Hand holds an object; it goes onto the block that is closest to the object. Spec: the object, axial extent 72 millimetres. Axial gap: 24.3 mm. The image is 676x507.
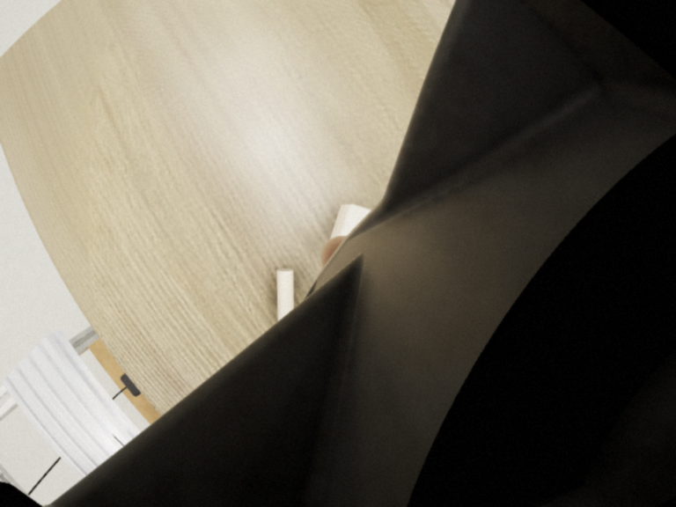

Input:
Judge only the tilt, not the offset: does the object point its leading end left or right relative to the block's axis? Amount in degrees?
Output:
right, 1°

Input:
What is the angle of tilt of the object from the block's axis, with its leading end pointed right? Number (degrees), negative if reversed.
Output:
1

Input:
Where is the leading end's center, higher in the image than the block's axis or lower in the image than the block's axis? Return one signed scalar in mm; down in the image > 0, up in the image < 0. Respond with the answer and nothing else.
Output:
3.6

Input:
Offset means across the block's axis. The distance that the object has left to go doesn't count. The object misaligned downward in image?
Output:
Yes

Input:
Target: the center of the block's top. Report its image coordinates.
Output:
[370, 241]

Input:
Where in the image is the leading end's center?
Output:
[342, 256]

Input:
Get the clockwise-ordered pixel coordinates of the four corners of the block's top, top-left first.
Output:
[350, 202], [408, 222], [389, 279], [331, 261]

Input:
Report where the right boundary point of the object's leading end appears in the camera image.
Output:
[363, 256]

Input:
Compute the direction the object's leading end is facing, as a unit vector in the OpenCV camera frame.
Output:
[-0.14, -0.14, 0.98]

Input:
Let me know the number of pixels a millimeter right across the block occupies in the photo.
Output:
2.0

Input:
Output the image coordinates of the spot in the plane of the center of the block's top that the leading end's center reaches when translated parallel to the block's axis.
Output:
[333, 249]

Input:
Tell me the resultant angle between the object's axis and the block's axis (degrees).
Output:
1°
